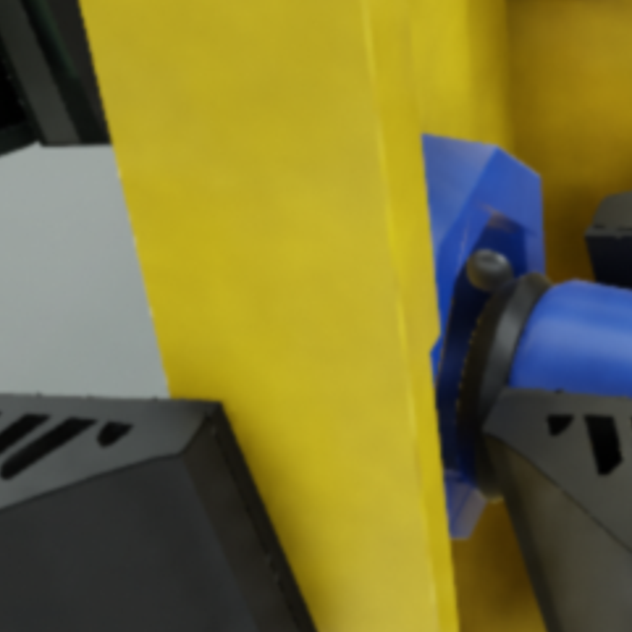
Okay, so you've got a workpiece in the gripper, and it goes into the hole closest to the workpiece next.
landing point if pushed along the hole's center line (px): (484, 381)

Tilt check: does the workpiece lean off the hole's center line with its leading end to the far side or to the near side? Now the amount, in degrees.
0 deg

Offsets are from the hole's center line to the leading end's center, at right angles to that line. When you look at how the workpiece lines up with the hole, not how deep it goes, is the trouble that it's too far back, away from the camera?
Yes

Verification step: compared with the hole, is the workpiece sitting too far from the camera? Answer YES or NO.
YES

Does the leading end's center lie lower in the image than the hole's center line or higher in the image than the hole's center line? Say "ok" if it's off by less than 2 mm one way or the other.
lower

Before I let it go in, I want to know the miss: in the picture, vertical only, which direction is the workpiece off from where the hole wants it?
Down
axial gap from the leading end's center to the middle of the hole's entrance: 1 mm
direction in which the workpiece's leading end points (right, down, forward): [-0.95, -0.21, 0.24]
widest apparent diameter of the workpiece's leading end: 221 px
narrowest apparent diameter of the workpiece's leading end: 63 px
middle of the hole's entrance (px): (483, 352)
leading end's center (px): (490, 382)
